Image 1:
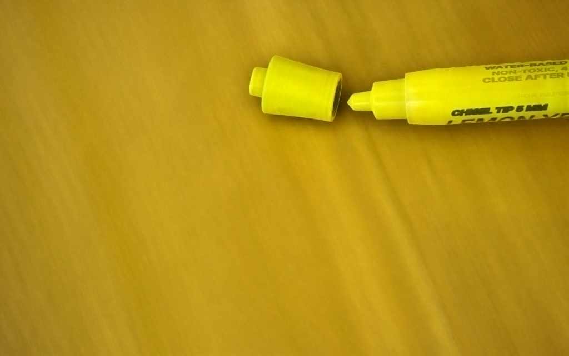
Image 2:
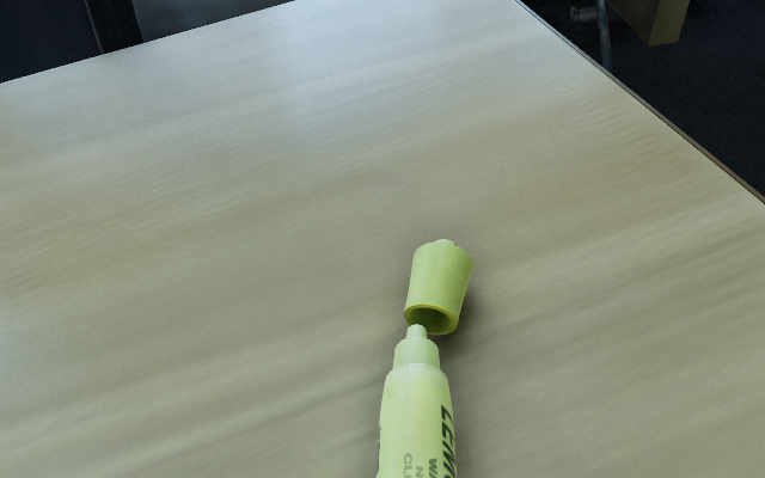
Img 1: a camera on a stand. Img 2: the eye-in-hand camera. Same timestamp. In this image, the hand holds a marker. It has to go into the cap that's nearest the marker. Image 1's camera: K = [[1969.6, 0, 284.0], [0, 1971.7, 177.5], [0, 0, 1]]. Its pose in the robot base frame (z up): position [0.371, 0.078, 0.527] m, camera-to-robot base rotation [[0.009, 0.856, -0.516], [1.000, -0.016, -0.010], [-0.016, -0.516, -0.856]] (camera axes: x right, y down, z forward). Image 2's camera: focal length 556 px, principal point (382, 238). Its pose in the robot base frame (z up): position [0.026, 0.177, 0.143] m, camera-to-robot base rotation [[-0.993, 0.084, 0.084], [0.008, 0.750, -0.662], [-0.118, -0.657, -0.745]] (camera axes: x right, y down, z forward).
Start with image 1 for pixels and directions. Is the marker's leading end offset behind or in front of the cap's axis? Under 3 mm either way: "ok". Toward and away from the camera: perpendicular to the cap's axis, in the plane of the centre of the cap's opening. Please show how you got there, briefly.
Image 1: leading end at (346, 102), cap at (336, 97)
Image 2: leading end at (416, 325), cap at (429, 320)
Let g be the gap along the axis, d the offset away from image 1's camera, and s the offset downward in image 1
s ≈ 0.9 mm
In image 1 it looks 3.4 mm out along the axis: 0.99 g + 0.12 d = 3.4
In image 2 it looks -3.3 mm across the axis (right is positive): 0.68 d - 0.74 s = -3.3
Solving: g = 3.9 mm, d = -3.9 mm
Answer: in front

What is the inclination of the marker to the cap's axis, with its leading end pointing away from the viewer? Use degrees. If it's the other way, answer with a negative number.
1

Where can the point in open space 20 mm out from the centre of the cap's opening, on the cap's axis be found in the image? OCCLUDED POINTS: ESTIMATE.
(398, 110)

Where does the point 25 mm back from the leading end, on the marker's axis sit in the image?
(426, 97)

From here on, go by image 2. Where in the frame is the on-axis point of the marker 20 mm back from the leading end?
(416, 384)

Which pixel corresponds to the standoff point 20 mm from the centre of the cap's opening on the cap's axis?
(415, 383)

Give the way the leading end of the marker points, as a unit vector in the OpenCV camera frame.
[0.05, -0.64, 0.76]

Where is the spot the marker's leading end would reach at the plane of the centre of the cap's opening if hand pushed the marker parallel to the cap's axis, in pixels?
(419, 313)

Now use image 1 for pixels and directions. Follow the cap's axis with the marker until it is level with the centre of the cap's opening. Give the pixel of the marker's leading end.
(334, 100)

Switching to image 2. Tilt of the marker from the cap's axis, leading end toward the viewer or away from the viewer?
away

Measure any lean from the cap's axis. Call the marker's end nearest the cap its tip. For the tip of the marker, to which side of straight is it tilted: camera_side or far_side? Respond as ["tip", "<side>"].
["tip", "far_side"]

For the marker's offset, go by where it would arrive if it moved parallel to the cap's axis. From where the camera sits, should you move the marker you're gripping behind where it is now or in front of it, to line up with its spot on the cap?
Behind
